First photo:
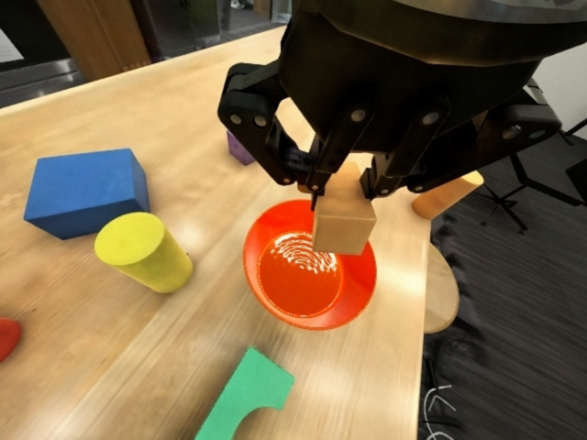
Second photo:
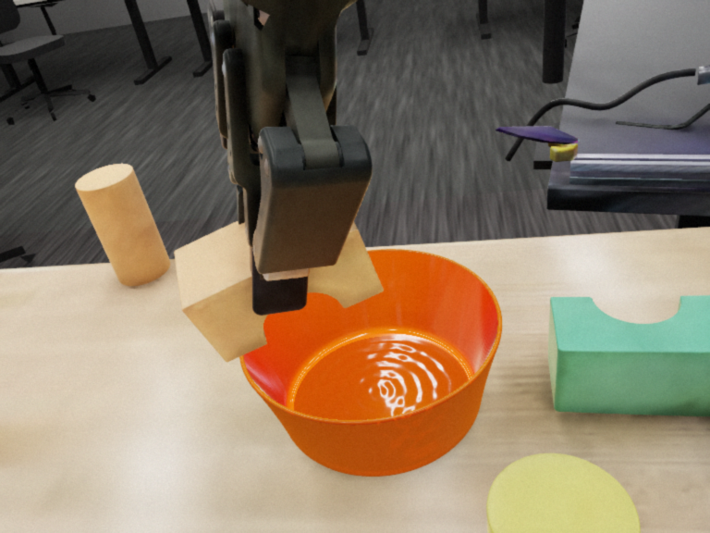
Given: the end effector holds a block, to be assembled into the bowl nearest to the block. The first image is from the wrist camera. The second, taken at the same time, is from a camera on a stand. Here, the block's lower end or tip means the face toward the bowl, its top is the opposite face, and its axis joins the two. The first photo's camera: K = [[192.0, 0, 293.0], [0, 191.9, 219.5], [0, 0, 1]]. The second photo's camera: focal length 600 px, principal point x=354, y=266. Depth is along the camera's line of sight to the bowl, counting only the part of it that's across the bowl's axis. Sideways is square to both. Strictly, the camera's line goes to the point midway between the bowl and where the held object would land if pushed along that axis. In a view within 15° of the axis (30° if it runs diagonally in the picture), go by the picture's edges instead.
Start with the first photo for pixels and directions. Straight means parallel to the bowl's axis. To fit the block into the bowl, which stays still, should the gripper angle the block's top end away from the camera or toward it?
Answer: Angle the top end 6 degrees toward the camera.
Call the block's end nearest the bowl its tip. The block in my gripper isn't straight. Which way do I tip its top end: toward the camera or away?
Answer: Toward the camera.
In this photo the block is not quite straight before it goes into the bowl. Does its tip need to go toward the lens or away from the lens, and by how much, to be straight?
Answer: Away from the lens, 6°
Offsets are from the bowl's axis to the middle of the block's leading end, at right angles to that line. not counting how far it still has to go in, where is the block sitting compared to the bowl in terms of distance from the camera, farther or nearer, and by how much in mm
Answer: farther, 32 mm
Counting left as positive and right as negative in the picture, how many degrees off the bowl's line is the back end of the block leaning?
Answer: 13°
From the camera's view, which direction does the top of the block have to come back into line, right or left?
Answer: Right
